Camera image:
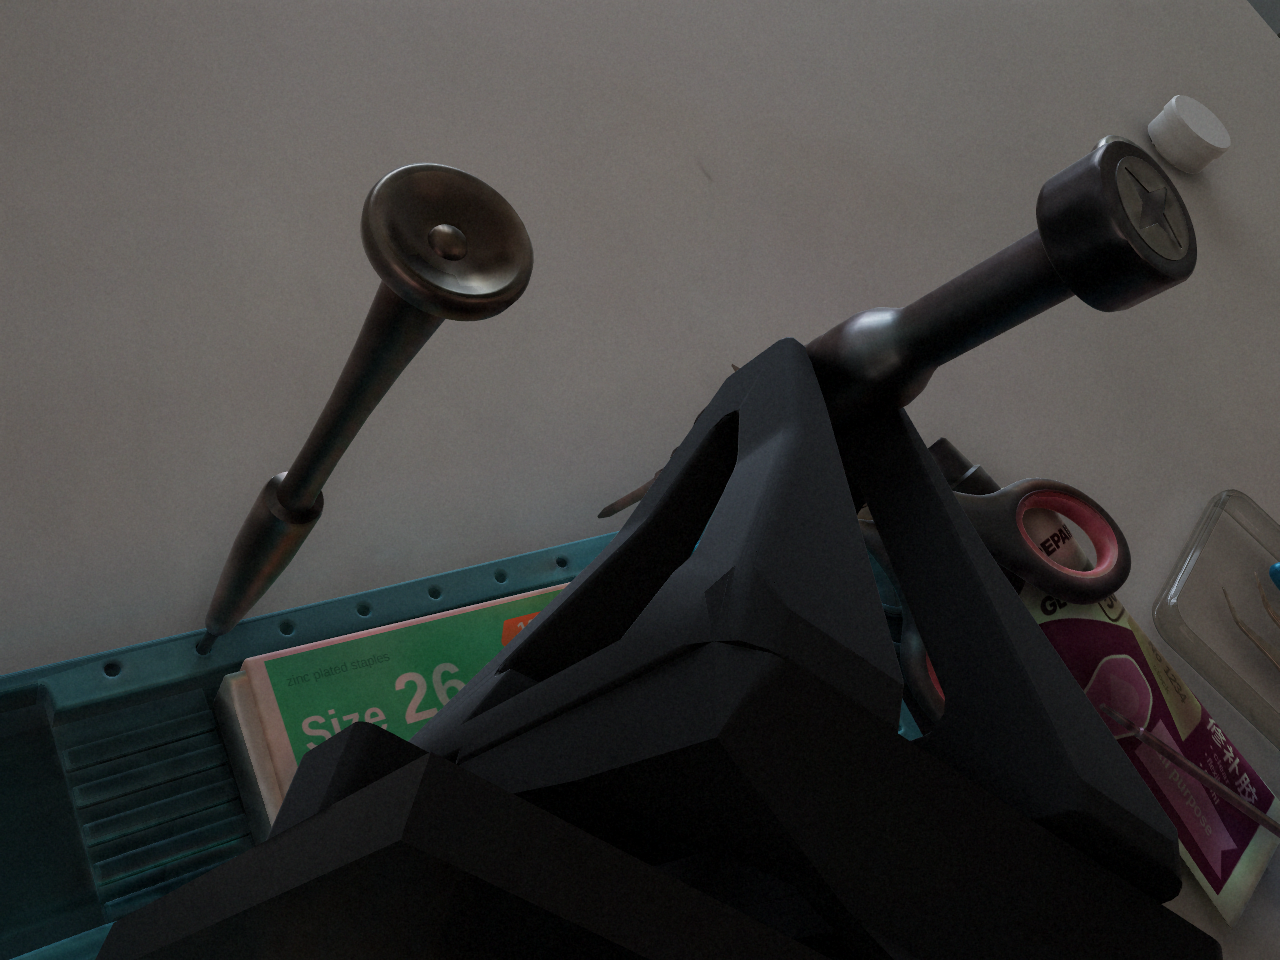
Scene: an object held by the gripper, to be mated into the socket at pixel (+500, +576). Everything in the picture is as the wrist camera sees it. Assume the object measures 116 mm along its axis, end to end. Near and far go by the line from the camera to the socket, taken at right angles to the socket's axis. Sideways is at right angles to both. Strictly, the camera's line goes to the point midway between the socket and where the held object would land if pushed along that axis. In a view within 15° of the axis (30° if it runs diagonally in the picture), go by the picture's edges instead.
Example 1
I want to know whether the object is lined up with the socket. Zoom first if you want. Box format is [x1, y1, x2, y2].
[480, 430, 680, 630]
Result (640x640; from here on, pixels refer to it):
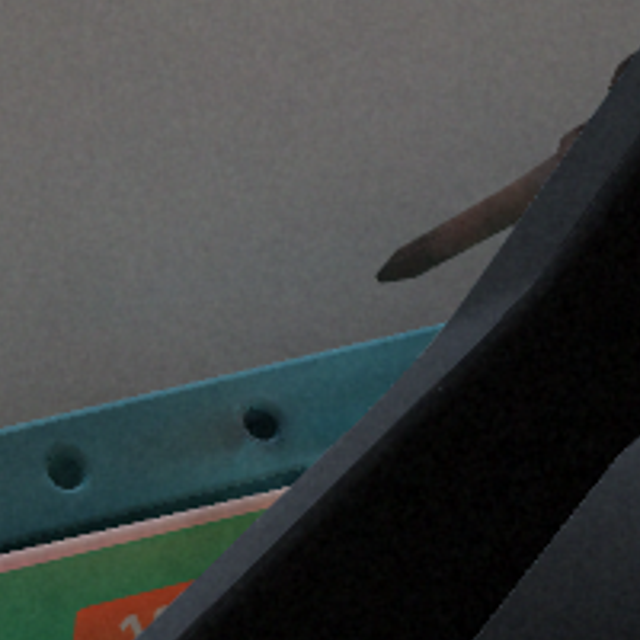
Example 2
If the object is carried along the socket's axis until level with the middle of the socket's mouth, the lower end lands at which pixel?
(187, 508)
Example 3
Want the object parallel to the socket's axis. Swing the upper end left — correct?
Yes
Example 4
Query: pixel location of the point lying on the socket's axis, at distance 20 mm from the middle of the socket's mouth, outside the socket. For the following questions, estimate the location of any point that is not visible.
(180, 321)
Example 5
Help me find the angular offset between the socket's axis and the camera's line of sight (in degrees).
34 degrees
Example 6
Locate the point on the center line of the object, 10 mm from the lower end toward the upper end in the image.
(474, 225)
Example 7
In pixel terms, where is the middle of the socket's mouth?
(67, 469)
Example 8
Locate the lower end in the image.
(380, 277)
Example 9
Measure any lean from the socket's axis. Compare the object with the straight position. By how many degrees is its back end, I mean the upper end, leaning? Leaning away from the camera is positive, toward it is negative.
-4°
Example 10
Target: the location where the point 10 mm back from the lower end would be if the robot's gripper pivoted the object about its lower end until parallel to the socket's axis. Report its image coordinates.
(451, 192)
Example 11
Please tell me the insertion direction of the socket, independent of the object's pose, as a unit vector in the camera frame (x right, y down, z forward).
[-0.43, 0.51, 0.74]
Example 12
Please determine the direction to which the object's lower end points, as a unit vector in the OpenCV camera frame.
[-0.56, 0.32, 0.76]
